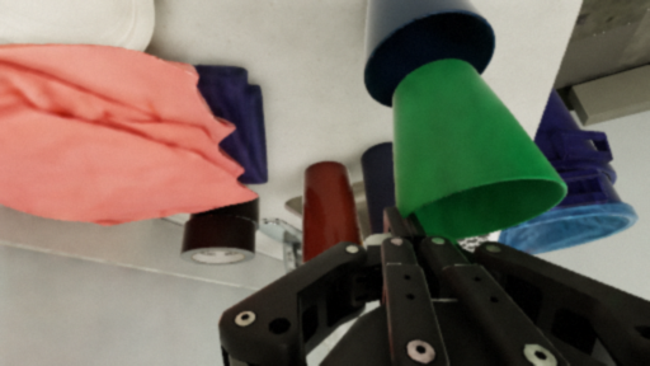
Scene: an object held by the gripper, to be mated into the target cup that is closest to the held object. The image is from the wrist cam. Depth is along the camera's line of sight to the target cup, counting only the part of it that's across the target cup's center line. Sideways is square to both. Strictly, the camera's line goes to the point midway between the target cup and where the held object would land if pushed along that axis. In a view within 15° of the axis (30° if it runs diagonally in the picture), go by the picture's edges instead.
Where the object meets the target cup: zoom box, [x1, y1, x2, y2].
[230, 0, 560, 330]
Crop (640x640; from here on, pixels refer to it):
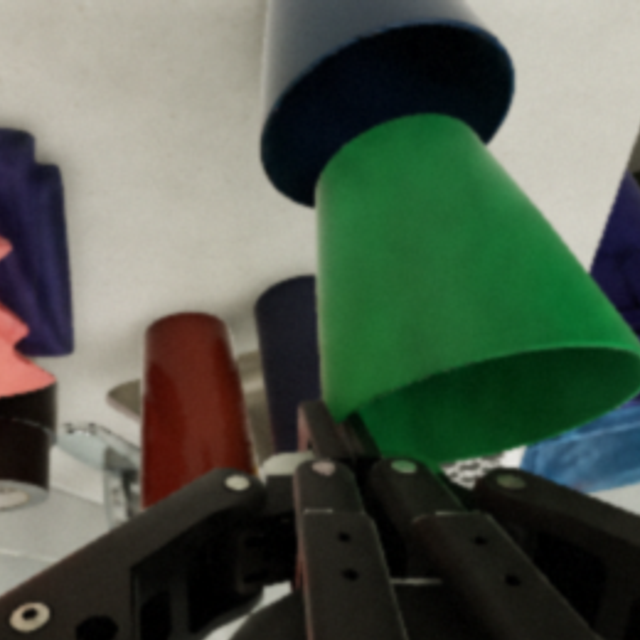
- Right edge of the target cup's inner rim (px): [510, 81]
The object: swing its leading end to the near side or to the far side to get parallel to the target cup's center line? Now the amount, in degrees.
0°
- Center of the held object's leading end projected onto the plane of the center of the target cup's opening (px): [383, 142]
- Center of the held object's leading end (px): [394, 178]
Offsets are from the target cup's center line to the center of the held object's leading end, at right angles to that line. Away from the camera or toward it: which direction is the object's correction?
Toward the camera.
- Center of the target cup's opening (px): [382, 132]
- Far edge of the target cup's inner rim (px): [402, 200]
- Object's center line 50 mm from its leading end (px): [440, 309]
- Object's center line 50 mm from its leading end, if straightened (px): [433, 311]
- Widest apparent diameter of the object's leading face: 175 px
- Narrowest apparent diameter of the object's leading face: 102 px
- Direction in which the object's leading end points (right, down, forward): [-0.10, -0.88, 0.47]
